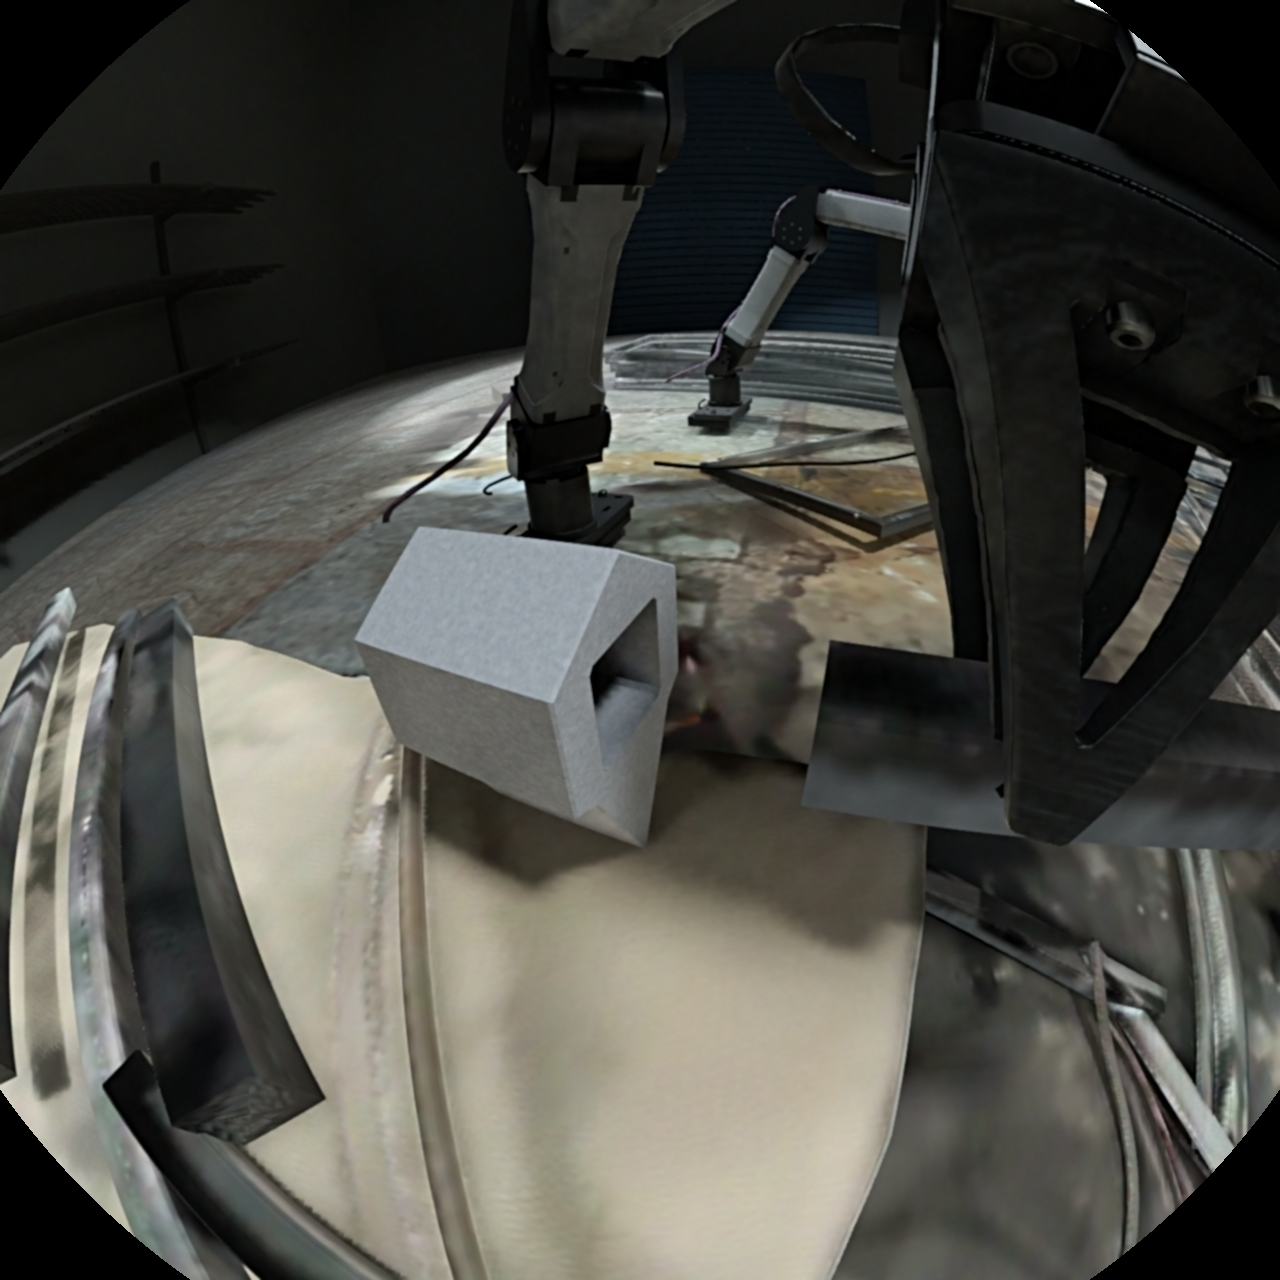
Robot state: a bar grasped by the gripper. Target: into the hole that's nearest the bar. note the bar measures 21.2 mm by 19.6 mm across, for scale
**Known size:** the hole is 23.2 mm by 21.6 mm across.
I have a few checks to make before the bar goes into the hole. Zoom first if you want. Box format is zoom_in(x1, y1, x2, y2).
zoom_in(440, 410, 1040, 1010)
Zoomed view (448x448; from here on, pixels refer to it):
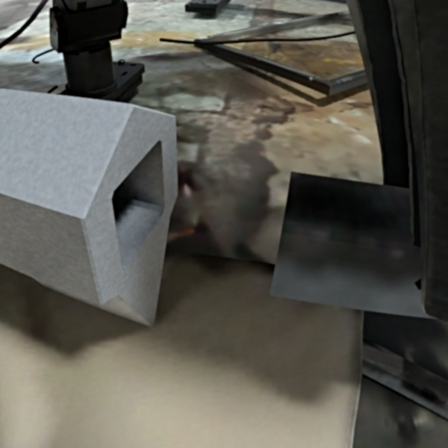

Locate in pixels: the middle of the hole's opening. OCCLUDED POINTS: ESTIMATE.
[142, 203]

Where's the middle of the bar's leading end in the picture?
[281, 232]

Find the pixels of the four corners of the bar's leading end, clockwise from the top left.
[291, 169], [281, 228], [281, 235], [268, 298]

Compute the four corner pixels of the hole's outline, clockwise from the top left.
[161, 136], [165, 210], [122, 272], [110, 194]

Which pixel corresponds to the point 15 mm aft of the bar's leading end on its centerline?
[348, 242]

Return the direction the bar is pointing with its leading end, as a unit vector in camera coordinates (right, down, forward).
[-0.93, -0.14, 0.35]

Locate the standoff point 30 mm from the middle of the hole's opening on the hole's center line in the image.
[276, 236]

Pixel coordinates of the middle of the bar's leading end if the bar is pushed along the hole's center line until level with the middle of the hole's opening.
[154, 202]

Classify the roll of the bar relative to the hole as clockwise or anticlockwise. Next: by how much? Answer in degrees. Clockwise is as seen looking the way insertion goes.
Clockwise, 1.4 deg

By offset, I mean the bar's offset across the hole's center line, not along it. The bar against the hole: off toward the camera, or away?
away

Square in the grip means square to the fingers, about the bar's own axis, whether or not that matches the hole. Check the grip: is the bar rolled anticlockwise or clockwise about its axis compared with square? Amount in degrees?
Anticlockwise, 21.2 deg

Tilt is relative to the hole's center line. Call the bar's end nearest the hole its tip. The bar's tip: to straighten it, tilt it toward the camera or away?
Away, by 2.1°.

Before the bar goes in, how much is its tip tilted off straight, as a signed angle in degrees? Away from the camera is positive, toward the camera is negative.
-2.1°

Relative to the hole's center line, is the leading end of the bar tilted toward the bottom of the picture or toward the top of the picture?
Down

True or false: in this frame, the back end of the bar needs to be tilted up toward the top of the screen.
False
